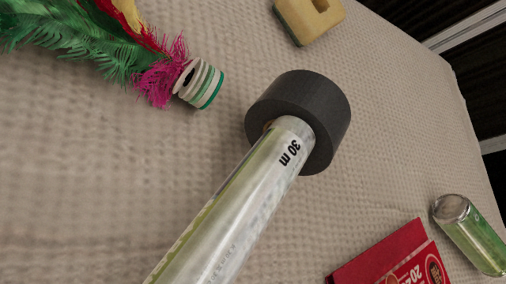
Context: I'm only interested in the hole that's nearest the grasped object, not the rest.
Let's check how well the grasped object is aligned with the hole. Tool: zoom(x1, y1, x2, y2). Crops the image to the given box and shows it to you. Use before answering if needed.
zoom(180, 44, 420, 284)
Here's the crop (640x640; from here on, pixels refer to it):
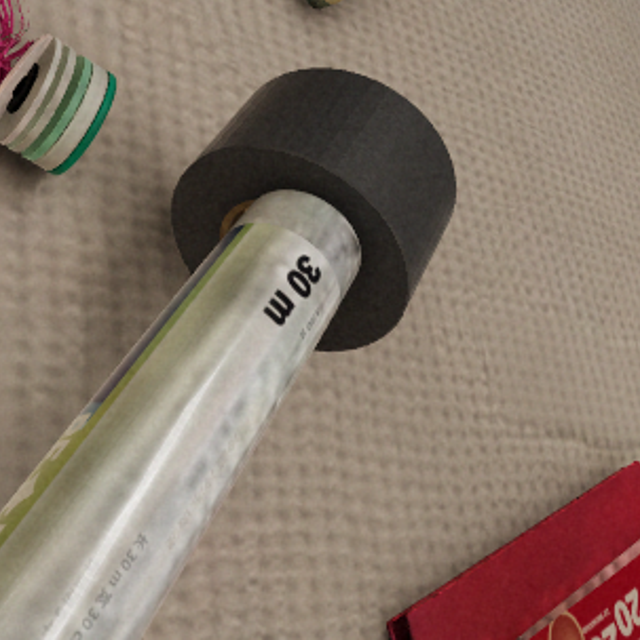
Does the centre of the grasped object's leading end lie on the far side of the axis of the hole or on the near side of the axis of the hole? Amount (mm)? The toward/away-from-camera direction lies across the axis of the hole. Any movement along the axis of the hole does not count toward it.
13.0 mm to the near side
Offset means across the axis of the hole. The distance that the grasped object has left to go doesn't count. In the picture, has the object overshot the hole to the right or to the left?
It has overshot to the right.
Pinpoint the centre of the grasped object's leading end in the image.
(303, 239)
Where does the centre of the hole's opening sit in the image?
(282, 257)
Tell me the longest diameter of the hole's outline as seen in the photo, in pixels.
127
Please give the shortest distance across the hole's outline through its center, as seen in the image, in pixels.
86
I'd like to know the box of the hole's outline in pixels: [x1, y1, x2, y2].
[226, 205, 342, 305]
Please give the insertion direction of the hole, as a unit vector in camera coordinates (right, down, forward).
[0.47, -0.61, 0.63]
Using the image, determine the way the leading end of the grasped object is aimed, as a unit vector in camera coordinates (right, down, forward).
[0.49, -0.60, 0.64]
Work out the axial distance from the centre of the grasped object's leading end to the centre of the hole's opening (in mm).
1.6
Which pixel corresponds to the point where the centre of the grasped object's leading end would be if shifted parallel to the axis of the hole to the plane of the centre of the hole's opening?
(305, 236)
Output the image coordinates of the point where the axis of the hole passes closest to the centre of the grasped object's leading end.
(280, 260)
